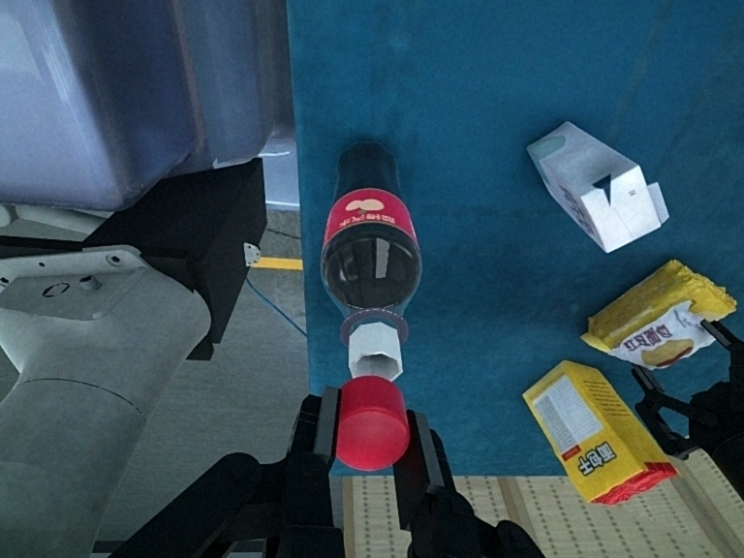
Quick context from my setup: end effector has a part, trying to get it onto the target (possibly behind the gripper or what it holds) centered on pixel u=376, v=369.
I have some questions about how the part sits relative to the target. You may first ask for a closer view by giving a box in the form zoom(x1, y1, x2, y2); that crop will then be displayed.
zoom(270, 310, 440, 480)
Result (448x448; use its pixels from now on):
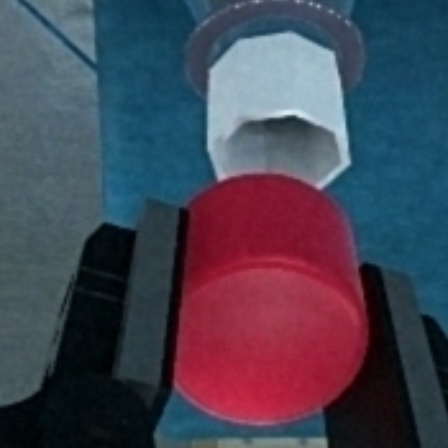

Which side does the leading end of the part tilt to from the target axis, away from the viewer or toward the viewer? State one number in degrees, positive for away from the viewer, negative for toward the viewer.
20

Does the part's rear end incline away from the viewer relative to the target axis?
No

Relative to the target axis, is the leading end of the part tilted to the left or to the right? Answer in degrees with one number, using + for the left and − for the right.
1

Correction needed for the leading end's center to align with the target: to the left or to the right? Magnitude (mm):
4 mm right

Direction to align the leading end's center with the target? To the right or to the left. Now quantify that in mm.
4 mm right

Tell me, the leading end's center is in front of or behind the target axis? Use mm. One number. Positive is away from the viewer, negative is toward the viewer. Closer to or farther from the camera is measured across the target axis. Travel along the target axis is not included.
4

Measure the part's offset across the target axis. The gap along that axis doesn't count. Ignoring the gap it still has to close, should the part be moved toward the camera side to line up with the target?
Yes
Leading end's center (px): [260, 253]
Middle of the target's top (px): [279, 156]
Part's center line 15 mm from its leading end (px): [262, 320]
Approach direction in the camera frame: [-0.03, -0.62, 0.78]
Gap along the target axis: 16 mm
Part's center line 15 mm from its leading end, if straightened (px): [262, 344]
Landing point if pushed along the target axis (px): [258, 173]
